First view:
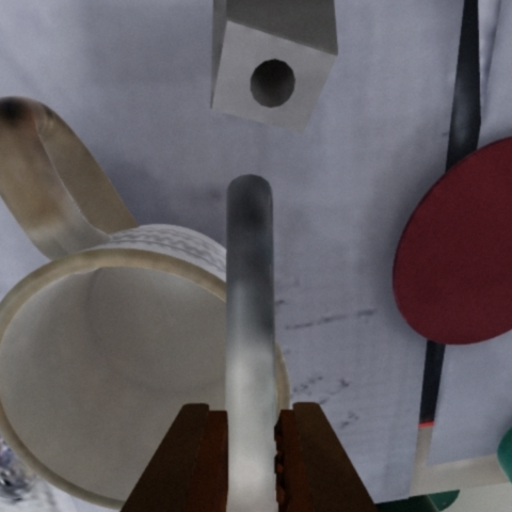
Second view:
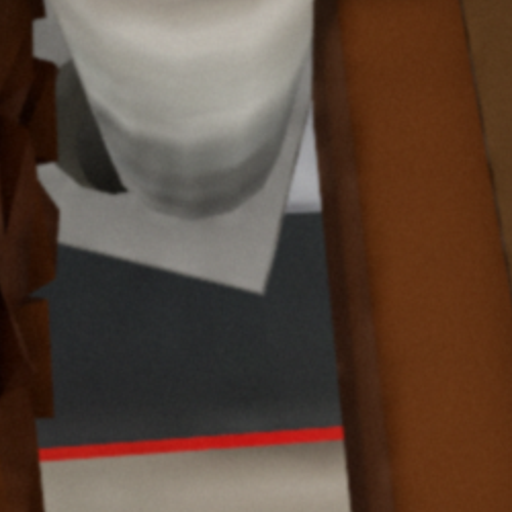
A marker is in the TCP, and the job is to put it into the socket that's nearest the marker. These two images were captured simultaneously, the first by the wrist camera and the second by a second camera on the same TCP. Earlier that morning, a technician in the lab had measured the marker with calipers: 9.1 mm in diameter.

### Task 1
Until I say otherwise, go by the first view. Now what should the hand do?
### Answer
Tilt the marker's tail end 4.4° to the near side, pivoting on its leading end. Shift the marker 5.1 mm right and 2.9 mm to the far side. Then slide it straight in.
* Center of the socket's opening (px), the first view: (272, 84)
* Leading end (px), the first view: (249, 189)
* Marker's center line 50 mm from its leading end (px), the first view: (251, 447)
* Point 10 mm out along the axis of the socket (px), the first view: (273, 120)
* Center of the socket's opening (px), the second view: (116, 117)
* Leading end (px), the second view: (194, 134)
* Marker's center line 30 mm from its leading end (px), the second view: (189, 33)
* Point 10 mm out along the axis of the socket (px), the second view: (109, 108)
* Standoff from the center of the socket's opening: 30.0 mm
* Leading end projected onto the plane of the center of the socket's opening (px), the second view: (196, 156)
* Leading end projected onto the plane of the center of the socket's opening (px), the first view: (248, 71)
